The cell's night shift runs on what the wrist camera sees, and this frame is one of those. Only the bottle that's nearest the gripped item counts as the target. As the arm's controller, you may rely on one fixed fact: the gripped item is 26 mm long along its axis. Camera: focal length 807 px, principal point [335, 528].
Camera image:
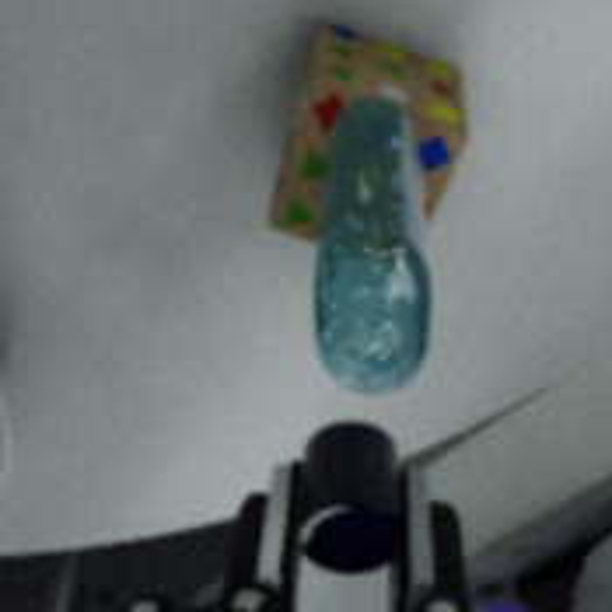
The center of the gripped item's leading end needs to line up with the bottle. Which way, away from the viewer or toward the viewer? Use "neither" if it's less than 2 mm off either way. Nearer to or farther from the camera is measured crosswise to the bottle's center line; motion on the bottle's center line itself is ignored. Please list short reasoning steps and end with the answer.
Leading end at [350, 457], bottle at [369, 329]
Gap along the axis ≈ 39.3 mm
Pushed straight on, it lands at [353, 354]
Its miss has a component of 24.7 px away from the viewer
Scale that way ≈ 3.17 px/mm
Offset = 24.7 / 3.17 = 7.8 mm
Answer: Toward
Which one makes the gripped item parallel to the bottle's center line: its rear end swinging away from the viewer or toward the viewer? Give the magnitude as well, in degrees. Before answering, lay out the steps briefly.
If it were straight, the gripped item would be seen about 44° from end-on
It's seen about 42° from end-on
Its rear end leans 44 - 42 = 2° toward the viewer, so its leading end points away from the viewer
Answer: 2° away
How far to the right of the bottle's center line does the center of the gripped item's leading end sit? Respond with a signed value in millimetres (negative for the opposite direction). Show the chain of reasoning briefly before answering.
Leading end at [350, 457], bottle at [369, 329]
Gap along the axis ≈ 39.3 mm
Pushed straight on, it lands at [353, 354]
Its miss has a component of 15.9 px to the left
Scale that way ≈ 3.82 px/mm
Offset = 15.9 / 3.82 = 4.2 mm
Answer: -4.2
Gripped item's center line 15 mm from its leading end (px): [350, 503]
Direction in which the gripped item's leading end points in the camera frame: [0.01, -0.74, 0.68]
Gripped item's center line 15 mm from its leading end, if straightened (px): [349, 504]
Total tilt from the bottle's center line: 2°
